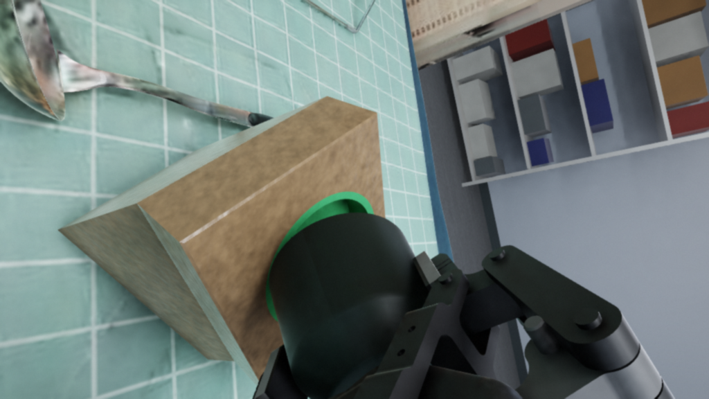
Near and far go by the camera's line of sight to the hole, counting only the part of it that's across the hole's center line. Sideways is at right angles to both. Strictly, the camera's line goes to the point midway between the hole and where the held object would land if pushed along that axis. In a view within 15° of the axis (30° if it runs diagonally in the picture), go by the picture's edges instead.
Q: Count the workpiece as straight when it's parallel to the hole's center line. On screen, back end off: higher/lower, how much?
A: Lower, 24°
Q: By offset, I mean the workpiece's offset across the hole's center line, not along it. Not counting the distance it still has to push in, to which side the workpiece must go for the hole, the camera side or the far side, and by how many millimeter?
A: To the far side, 12.2 mm.
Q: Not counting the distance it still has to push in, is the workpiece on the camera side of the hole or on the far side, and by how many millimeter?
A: On the camera side, 12.2 mm.
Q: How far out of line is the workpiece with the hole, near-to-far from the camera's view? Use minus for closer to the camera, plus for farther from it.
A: -12.2 mm
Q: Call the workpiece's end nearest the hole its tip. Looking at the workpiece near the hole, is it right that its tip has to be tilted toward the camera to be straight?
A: Yes
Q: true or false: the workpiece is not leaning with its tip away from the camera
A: false
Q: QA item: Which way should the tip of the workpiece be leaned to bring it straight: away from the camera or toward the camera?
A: The tip should be leaned 19° toward the camera.
